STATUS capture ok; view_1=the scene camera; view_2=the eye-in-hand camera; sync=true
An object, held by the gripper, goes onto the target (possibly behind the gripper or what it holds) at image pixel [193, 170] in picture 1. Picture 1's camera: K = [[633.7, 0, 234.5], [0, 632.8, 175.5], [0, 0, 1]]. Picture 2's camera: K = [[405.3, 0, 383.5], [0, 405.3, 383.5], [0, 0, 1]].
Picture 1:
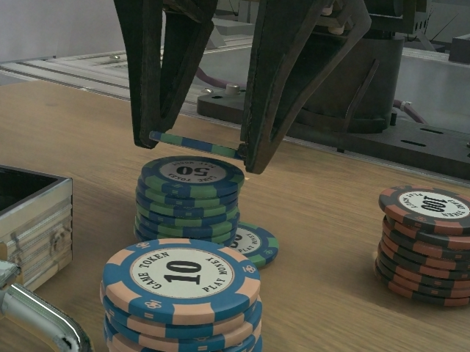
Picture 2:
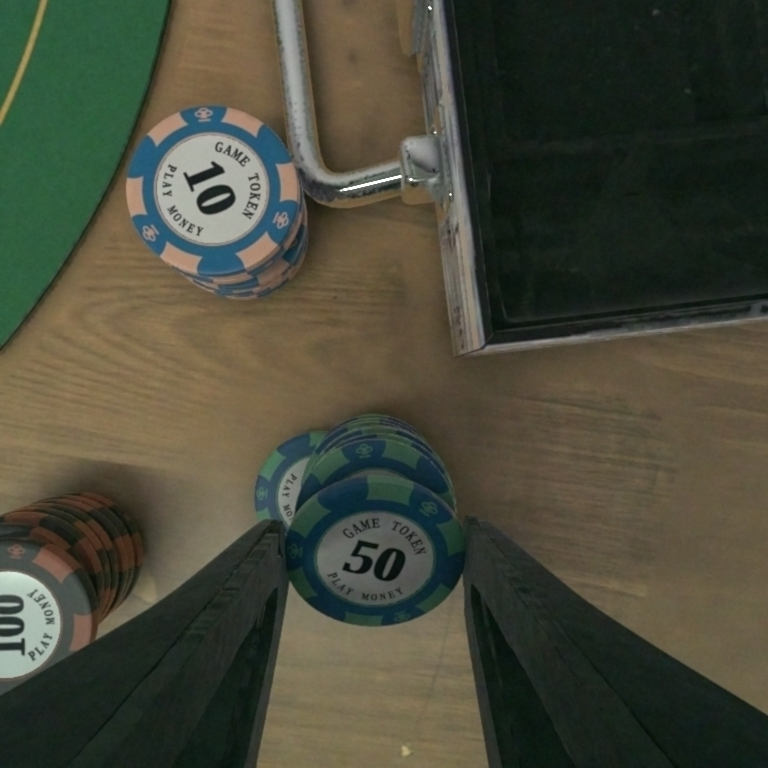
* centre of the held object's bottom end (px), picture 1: (199, 150)
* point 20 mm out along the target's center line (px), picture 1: (196, 120)
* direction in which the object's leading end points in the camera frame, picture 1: [-0.23, 0.97, 0.01]
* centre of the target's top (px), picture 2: (375, 522)
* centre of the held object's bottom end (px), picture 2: (375, 550)
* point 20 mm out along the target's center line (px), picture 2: (375, 557)
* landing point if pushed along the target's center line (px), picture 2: (375, 538)
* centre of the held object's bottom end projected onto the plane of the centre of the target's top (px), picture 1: (198, 168)
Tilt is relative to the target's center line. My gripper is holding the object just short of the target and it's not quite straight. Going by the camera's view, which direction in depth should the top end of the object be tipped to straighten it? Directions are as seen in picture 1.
Toward the camera
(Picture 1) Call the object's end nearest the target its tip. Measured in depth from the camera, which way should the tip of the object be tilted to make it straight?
Away from the camera
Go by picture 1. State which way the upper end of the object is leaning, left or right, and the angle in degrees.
Right, 9 degrees
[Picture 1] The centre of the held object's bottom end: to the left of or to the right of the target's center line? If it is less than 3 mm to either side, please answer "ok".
ok
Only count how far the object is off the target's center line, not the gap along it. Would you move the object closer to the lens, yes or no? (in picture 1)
Yes
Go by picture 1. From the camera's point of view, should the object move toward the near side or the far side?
Toward the near side.
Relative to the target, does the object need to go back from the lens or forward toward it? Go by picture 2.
Forward toward the lens, 3.8 mm.
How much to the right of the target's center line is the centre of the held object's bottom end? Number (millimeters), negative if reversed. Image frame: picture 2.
-0.1
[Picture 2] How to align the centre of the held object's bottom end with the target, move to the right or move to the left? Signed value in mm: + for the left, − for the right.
-0.1
